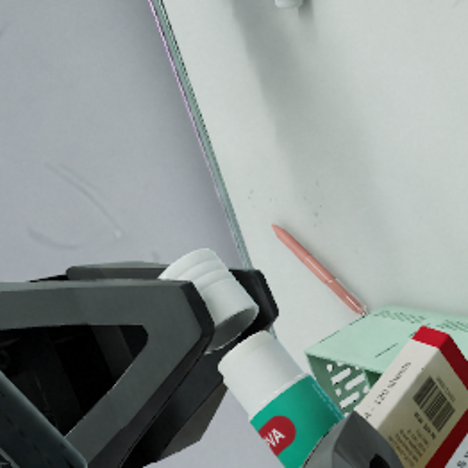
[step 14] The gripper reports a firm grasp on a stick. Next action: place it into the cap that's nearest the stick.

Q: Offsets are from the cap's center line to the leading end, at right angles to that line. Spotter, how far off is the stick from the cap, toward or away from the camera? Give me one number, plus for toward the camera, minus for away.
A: +4.8 mm
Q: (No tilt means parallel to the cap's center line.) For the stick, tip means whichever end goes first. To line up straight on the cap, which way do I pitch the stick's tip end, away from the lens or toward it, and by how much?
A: Away from the lens, 3.7°
